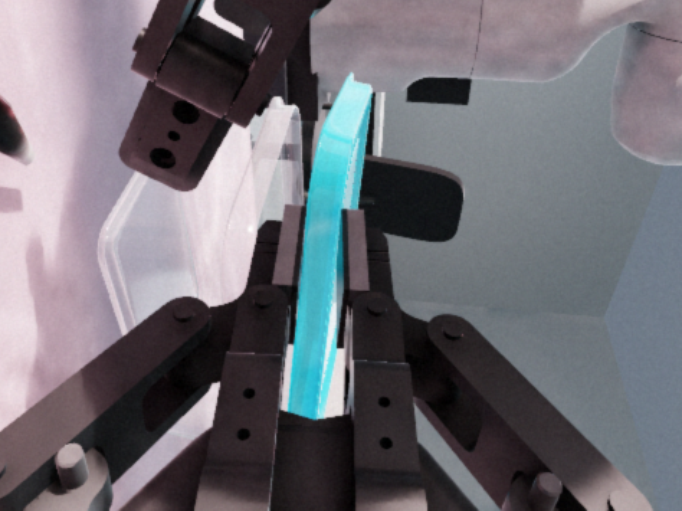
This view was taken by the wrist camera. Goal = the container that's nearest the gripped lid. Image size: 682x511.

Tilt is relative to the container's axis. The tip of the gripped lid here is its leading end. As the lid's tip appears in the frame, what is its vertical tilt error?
Tip tilted up

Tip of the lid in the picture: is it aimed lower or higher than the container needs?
higher

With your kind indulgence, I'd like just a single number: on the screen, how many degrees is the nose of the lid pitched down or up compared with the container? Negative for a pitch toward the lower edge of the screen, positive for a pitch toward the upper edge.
+4°

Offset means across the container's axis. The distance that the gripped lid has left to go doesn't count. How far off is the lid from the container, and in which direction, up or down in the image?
8.8 mm up

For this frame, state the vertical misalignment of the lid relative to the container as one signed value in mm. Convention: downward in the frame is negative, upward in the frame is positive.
+8.8 mm
